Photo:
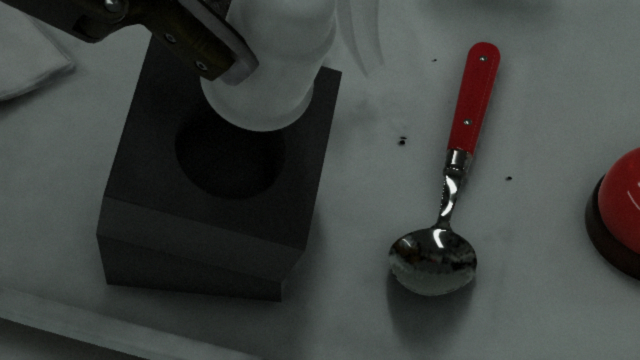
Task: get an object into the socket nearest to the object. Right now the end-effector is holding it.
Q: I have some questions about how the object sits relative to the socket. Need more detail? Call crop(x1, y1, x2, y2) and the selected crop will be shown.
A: crop(70, 0, 370, 300)
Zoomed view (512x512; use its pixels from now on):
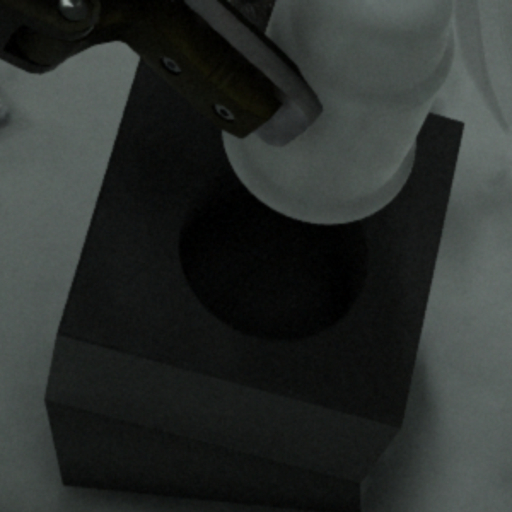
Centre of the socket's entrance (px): (274, 250)
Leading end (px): (319, 134)
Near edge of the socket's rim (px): (239, 331)
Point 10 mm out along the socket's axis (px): (281, 233)
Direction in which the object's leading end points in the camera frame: [-0.25, 0.37, 0.90]
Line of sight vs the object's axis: 29 deg
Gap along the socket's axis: 27.3 mm
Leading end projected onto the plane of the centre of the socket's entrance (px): (297, 185)

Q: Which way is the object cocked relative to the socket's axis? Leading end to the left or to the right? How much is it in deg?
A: 0 deg

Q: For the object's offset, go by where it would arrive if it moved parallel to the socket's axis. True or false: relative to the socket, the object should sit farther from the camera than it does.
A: False

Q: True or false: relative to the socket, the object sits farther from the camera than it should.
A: True
